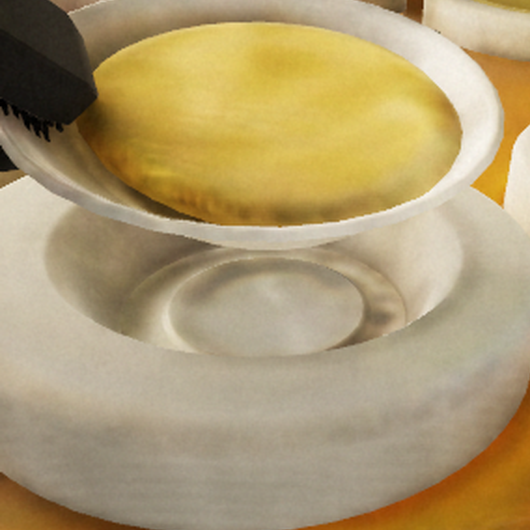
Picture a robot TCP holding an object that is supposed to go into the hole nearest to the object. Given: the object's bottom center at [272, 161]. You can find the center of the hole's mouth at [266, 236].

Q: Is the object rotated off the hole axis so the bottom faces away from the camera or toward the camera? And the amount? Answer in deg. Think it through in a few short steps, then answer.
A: If it were straight, the object would be seen about 66° from end-on
It's seen about 56° from end-on
Its top leans 66 - 56 = 10° toward the camera, so its bottom points away from the camera
So: Away, 10 degrees
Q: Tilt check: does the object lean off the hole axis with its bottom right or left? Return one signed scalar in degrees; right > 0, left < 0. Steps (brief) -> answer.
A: Bottom at [272, 161]
10 mm back along its center line: [269, 108]
If it were straight, that would be at [271, 104]
The difference has a component of 2.5 px left
At about 6.44 px/mm, that's 2.5 / 6.44 = 0.4 mm
Its top leans asin(0.4 / 10) = 2° that way, so its bottom points right
So: 2
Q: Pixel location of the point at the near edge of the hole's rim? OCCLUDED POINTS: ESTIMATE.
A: [267, 357]
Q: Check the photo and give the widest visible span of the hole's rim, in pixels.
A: 410 px
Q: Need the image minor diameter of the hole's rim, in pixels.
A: 196 px
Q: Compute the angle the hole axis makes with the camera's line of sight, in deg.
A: 61 degrees
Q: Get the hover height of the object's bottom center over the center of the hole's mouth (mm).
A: 15.3 mm
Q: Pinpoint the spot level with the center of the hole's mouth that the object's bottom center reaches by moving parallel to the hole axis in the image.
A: [272, 239]
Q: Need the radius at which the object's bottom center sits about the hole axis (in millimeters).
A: 1.4 mm
